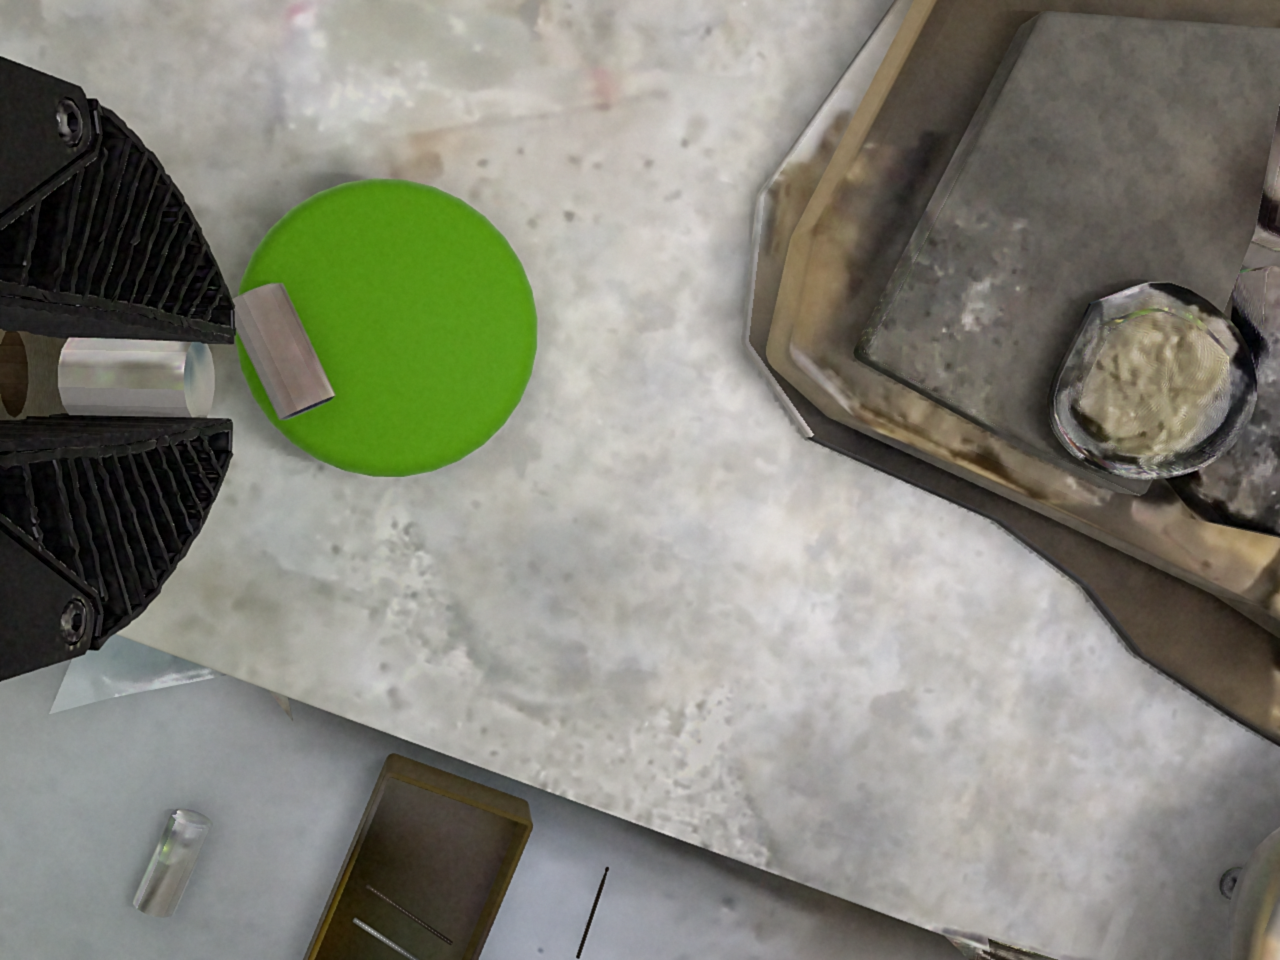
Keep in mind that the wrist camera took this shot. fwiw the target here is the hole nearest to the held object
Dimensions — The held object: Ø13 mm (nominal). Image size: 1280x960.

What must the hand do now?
Tilt the held object's back end 10° away from the camera, pivoting on its leading end. Move the held object 2 mm away from the camera. Then push it straight in.
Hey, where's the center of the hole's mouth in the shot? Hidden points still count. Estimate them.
(13, 373)
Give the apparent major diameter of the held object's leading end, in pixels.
86 px
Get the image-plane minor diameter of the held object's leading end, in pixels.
39 px
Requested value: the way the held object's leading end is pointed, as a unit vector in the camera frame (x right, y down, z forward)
[-1.00, -0.02, 0.01]
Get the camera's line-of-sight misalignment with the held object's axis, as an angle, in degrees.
65°
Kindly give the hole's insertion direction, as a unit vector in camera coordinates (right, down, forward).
[-0.99, 0.00, -0.16]
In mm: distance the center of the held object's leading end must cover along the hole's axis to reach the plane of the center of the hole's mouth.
10 mm
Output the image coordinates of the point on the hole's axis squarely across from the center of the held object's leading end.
(80, 374)
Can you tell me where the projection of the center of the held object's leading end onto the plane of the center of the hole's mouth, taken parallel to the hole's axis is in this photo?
(8, 376)
